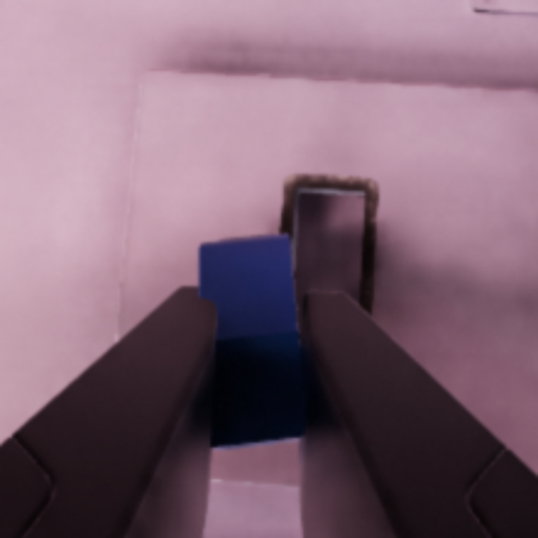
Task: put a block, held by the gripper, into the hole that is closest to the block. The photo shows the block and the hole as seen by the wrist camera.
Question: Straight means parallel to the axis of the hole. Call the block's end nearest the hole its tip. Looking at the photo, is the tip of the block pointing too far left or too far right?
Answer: It's pointing too far left.

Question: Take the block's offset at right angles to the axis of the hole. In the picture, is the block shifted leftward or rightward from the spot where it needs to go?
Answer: It's shifted leftward.

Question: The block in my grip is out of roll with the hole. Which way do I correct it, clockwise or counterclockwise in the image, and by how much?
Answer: Clockwise, by 9°.

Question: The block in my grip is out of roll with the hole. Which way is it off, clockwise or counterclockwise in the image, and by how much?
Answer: Counterclockwise, by 9°.

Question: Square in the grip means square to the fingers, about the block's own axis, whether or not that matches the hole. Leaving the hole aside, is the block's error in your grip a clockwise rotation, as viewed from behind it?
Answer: No

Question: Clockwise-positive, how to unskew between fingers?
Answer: +8°

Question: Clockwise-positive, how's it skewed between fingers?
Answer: -8°

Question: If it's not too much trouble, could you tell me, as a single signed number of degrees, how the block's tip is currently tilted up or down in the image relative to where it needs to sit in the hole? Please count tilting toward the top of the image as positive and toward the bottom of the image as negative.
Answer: +13°

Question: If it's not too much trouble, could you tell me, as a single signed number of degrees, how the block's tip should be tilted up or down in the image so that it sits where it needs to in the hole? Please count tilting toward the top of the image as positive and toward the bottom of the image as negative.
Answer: -13°

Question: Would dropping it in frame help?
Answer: No
